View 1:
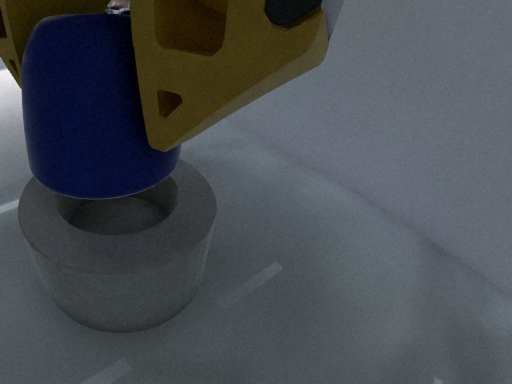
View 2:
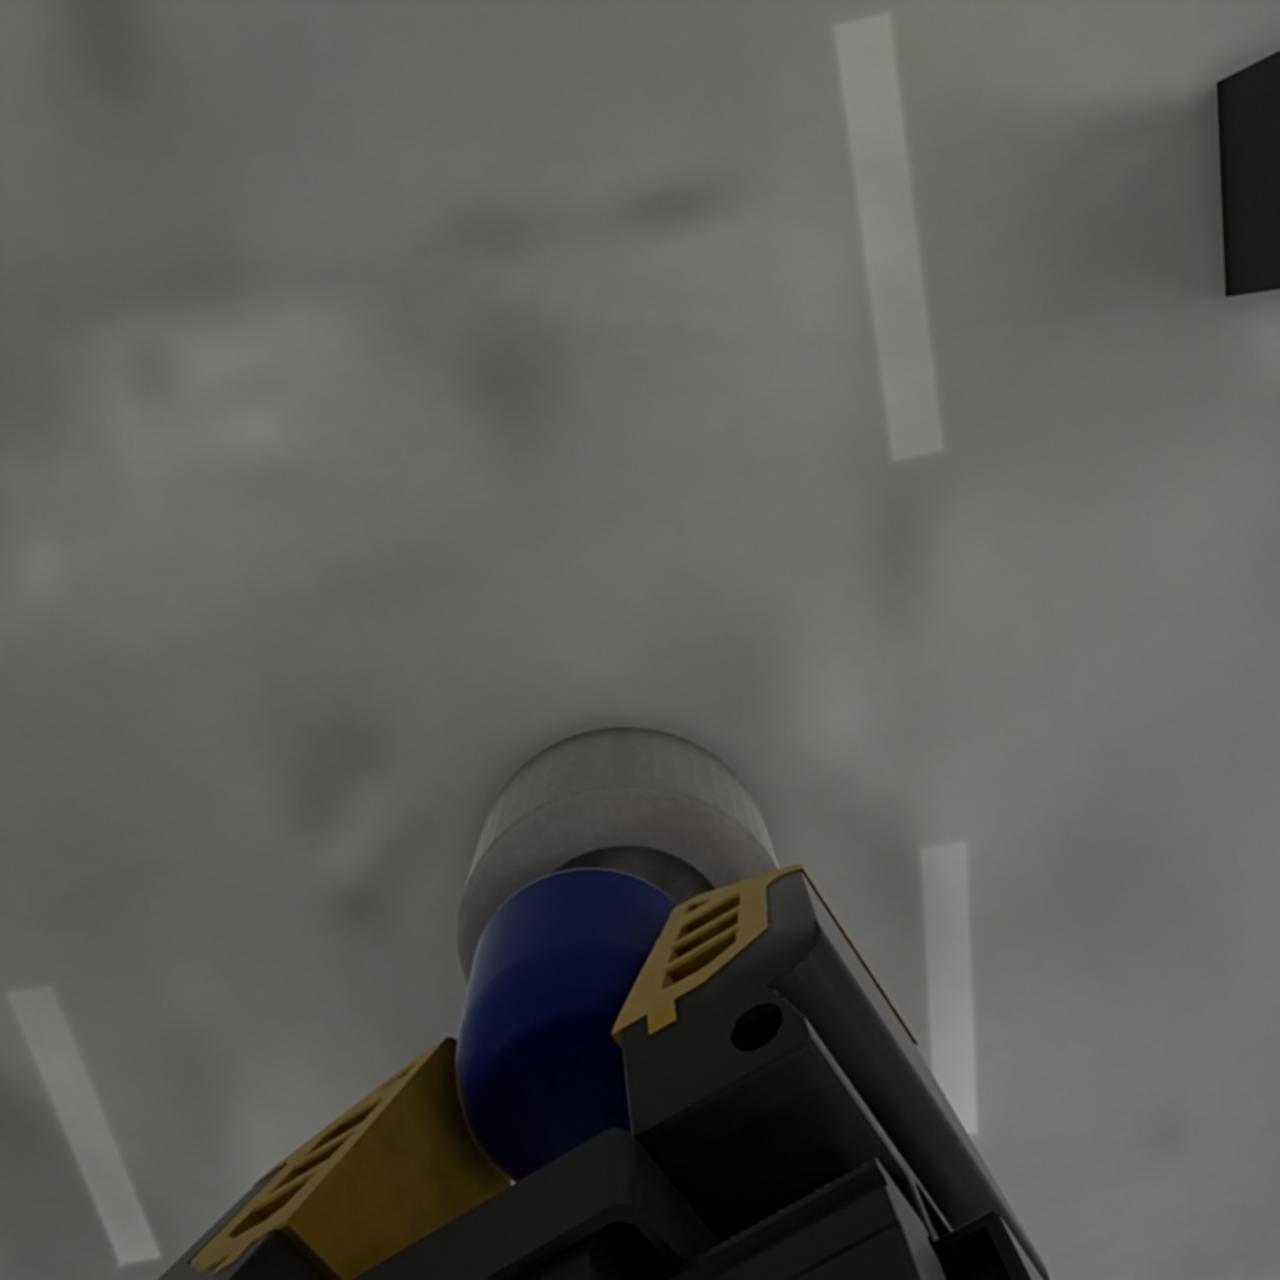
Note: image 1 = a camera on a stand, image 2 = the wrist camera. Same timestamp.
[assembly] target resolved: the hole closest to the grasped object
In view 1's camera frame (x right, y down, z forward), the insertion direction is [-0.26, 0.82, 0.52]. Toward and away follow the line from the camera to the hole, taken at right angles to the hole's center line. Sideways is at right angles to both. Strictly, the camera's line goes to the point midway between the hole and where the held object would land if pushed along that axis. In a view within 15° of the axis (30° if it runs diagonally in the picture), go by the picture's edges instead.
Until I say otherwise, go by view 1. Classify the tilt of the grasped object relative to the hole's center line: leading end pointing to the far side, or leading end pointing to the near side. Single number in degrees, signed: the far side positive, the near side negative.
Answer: -2
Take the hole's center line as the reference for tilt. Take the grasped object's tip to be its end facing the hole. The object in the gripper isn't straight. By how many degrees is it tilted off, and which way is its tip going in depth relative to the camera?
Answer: 2°, tip toward the camera
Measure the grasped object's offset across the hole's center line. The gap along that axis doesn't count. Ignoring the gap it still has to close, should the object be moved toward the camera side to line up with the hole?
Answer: No
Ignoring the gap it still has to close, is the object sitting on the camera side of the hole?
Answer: Yes
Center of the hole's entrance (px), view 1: [116, 189]
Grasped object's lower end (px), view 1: [104, 157]
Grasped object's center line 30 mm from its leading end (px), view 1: [109, 48]
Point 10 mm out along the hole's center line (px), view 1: [115, 163]
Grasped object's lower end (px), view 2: [589, 965]
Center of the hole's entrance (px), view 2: [625, 941]
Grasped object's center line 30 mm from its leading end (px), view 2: [588, 1073]
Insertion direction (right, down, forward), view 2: [-0.02, -0.26, 0.97]
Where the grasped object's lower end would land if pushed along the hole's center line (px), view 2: [591, 919]
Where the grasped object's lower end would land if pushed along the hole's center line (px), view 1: [106, 204]
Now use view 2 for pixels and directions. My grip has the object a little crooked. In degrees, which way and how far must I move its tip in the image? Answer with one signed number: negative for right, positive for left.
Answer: -2°
